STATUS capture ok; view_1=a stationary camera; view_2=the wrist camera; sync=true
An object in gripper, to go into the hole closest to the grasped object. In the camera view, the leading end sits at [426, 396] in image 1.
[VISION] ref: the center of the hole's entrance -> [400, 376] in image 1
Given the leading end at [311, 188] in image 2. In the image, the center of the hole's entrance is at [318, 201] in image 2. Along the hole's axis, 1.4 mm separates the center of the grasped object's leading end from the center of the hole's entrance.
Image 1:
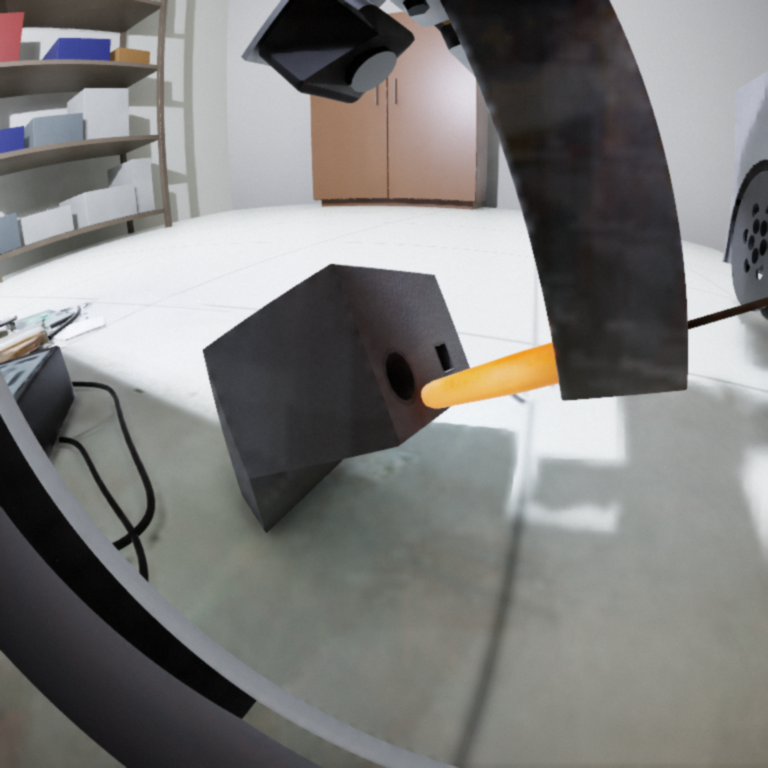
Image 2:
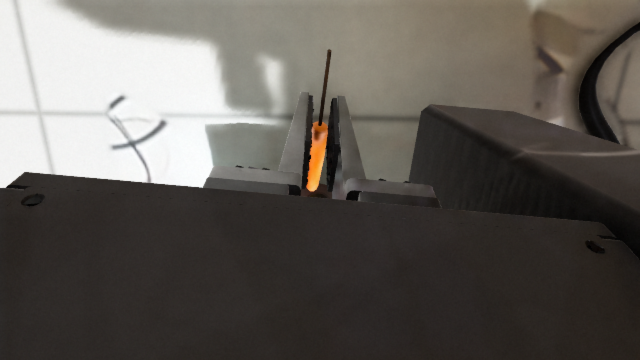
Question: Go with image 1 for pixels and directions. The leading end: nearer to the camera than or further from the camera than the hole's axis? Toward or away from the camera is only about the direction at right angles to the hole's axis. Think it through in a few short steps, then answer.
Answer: Image 1: leading end at [426, 396], hole at [400, 376]
Image 2: leading end at [311, 188], hole at [318, 201]
Let g be the gap along the axis, d the offset away from image 1's camera, and s the offset downward in image 1
s ≈ 6.8 mm
In image 1 it looks 4.3 mm out along the axis: 0.87 g + 0.49 d - 0.02 s = 4.3
In image 2 it looks -4.0 mm across the axis (right is positive): -0.95 d + 0.33 s = -4.0
Solving: g = 1.4 mm, d = 6.6 mm
Final answer: further
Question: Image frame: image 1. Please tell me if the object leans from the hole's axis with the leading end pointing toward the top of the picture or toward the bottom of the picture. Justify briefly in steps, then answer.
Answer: Leading end at [426, 396]
50 mm back along its center line: [629, 341]
If it were straight, that would be at [625, 332]
The difference has a component of 9.4 px toward the bottom of the picture
At about 4.85 px/mm, that's 9.4 / 4.85 = 1.9 mm
Its tail end leans asin(1.9 / 50) = 2° that way, so its leading end points toward the top of the picture
Final answer: up
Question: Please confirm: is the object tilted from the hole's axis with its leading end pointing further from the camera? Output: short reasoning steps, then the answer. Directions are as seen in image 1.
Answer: If it were straight, the object would be seen about 63° from end-on
It's seen about 60° from end-on
Its tail end leans 63 - 60 = 3° nearer to the camera, so its leading end points further from the camera
Final answer: yes
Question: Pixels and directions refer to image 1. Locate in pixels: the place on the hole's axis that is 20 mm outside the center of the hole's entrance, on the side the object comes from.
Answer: [477, 348]
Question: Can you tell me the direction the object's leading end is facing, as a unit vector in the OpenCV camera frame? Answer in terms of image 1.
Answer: [-0.78, 0.24, 0.58]
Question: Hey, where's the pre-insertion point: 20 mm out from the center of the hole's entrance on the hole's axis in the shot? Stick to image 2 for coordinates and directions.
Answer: [319, 177]
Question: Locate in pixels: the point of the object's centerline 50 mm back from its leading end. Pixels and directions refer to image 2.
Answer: [320, 118]
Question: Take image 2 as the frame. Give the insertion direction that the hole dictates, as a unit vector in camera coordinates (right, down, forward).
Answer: [-0.03, 0.68, 0.74]
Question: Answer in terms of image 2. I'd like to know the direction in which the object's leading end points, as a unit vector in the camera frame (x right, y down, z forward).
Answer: [-0.10, 0.68, 0.72]
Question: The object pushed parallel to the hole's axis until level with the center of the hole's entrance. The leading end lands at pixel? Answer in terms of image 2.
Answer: [311, 189]
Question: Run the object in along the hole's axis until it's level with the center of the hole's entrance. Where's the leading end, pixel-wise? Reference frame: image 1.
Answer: [421, 398]
